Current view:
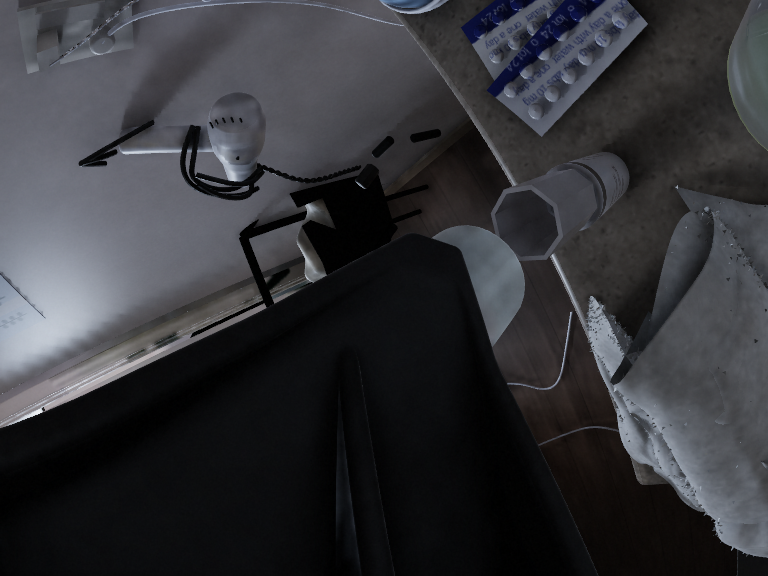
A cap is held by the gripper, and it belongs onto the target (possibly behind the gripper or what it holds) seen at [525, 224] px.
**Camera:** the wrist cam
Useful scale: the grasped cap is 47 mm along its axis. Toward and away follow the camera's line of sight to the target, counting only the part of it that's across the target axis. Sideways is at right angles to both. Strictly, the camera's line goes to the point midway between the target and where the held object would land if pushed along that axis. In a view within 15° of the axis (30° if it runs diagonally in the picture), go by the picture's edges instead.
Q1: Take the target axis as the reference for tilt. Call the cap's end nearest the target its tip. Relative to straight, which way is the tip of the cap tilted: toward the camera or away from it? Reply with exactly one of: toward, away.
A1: away

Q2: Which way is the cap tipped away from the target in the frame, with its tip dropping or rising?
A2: rising

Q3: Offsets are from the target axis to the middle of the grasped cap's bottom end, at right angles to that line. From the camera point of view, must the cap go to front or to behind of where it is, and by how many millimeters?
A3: To front, 9.2 mm

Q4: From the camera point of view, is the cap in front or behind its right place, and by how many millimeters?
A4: Behind, 9.2 mm

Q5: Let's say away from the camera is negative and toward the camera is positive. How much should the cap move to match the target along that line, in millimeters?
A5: +9.2 mm

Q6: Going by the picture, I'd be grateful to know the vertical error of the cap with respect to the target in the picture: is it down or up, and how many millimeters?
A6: Down, 4.7 mm
